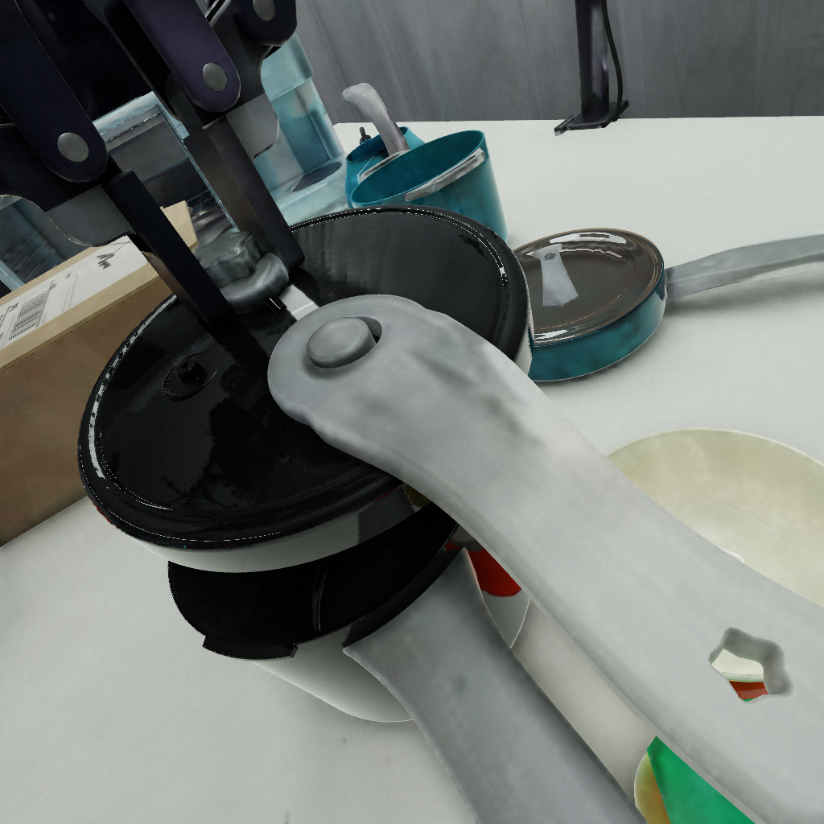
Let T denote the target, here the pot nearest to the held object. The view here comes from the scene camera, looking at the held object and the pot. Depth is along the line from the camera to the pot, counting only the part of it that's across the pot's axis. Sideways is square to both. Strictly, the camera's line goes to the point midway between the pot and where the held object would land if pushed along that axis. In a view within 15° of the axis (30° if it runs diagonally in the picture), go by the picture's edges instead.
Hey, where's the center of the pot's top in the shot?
x=318, y=469
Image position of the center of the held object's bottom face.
x=310, y=360
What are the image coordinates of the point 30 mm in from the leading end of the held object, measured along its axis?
x=256, y=270
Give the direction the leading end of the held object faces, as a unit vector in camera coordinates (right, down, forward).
[0.27, 0.63, 0.73]
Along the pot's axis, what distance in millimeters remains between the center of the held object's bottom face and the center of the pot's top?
36.7 mm
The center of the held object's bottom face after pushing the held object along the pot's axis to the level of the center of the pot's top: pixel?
x=366, y=444
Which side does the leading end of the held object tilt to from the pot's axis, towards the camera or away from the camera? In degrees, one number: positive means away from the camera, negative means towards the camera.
9
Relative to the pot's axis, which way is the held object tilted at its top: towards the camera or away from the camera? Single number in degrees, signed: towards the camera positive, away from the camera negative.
9
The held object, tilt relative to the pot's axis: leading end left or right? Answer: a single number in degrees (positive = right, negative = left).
-1
